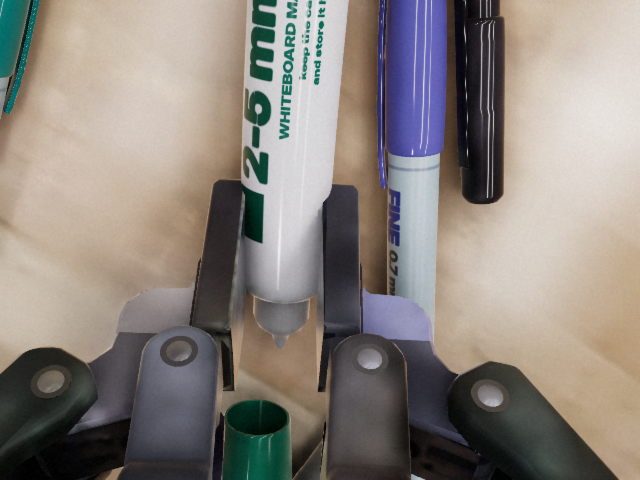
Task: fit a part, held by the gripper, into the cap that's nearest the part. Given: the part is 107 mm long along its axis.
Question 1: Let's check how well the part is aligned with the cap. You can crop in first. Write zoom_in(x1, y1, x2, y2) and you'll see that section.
zoom_in(140, 140, 480, 480)
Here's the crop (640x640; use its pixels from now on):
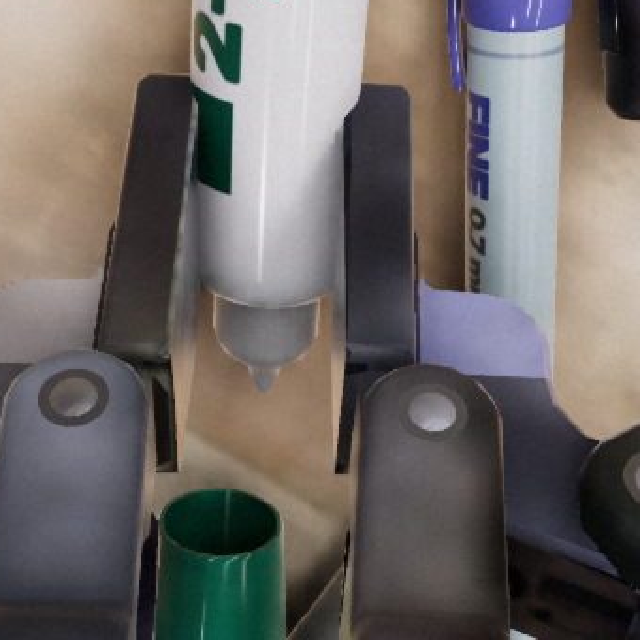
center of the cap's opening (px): (220, 522)
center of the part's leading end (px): (263, 390)
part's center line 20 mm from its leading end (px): (272, 236)
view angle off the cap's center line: 56.4 deg
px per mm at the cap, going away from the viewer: 4.7
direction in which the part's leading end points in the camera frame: [-0.07, 0.90, 0.42]
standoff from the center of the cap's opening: 20 mm
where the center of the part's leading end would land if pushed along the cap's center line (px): (252, 538)
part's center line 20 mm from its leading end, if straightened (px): (274, 230)
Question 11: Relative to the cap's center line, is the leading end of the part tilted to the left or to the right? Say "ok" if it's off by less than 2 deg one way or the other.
ok
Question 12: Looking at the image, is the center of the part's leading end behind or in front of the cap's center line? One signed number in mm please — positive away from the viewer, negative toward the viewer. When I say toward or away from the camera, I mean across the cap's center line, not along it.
-3
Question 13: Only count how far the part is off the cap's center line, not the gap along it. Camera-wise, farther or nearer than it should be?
Nearer
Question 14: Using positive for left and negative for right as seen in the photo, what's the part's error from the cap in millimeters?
-4 mm
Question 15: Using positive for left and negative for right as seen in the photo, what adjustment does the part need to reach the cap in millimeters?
+4 mm
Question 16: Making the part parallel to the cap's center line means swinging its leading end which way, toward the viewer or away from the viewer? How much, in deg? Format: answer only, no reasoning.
5.0 deg toward
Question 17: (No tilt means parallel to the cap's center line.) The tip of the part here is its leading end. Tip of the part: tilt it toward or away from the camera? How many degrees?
Toward, 5.0°
